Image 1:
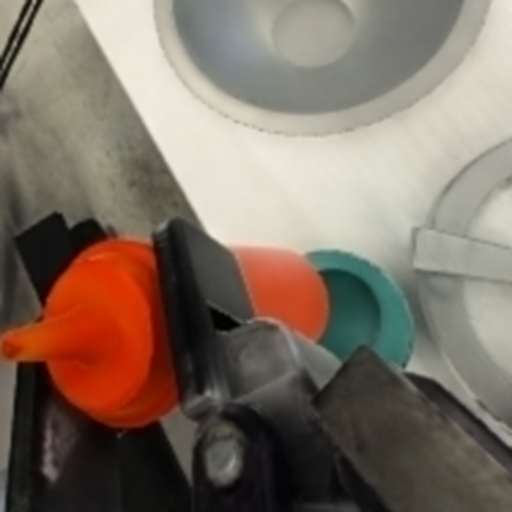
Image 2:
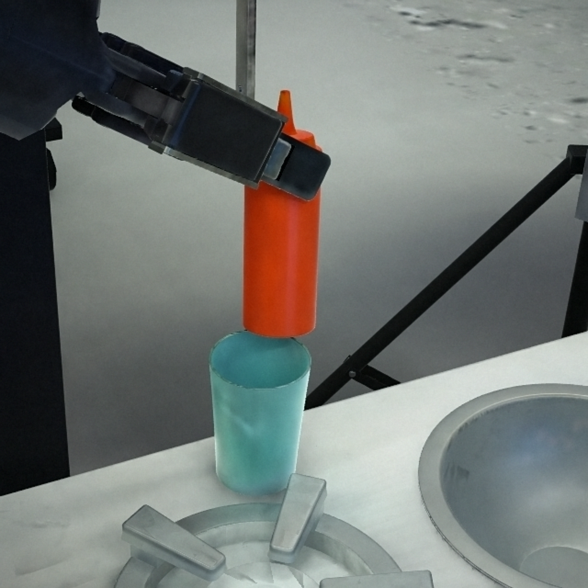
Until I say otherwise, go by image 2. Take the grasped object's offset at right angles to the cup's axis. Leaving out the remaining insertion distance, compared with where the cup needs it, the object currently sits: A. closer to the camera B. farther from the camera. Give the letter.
B
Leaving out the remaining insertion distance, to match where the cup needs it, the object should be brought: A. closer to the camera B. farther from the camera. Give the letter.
A
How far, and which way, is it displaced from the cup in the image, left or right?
8 mm right
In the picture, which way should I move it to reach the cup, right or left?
left
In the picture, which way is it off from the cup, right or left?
right
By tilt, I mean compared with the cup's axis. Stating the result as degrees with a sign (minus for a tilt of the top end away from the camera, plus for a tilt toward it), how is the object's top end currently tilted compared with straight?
-15°
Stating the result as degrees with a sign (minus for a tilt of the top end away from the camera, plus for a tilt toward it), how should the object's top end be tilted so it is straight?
+15°
